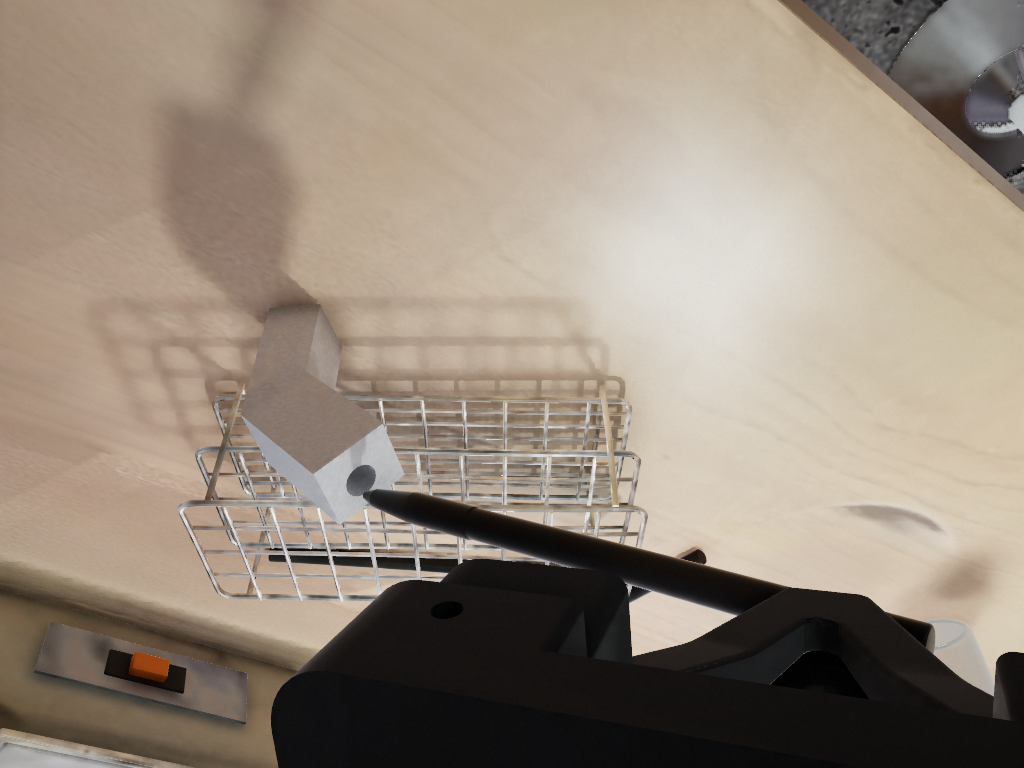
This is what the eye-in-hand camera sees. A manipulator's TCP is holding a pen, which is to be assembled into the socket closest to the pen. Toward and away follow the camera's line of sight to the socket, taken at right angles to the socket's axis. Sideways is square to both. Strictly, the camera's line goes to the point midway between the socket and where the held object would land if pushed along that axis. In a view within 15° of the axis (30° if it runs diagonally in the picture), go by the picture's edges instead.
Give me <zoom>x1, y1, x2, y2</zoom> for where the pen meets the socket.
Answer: <zoom>300, 430, 450, 580</zoom>
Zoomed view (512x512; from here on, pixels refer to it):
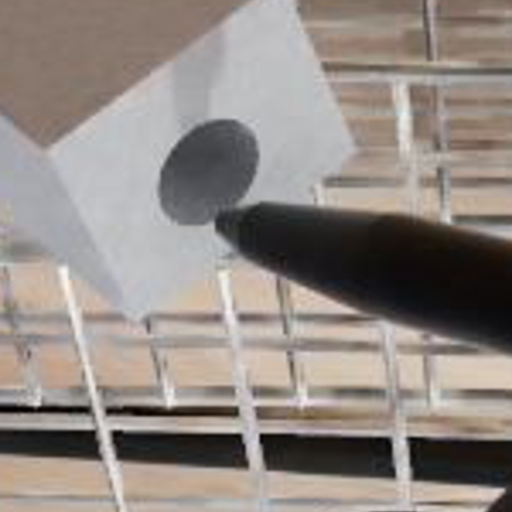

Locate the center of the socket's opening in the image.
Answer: (209, 172)

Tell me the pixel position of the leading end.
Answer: (221, 222)

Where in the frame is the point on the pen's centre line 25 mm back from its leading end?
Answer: (437, 280)

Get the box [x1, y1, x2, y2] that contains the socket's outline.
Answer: [157, 118, 259, 226]

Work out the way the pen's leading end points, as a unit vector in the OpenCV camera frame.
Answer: [-0.76, -0.09, 0.64]

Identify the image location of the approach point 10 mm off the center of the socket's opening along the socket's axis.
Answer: (276, 225)

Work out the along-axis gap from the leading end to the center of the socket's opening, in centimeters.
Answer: 0.4 cm

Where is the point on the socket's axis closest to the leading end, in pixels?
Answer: (236, 194)

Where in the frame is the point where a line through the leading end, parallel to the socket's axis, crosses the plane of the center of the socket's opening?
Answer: (194, 200)

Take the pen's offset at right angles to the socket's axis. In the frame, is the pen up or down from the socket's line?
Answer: It's down from the line in the frame.

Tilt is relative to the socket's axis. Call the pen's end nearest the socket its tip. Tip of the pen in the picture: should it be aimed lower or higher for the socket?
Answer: higher

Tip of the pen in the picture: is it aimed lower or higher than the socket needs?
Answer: lower
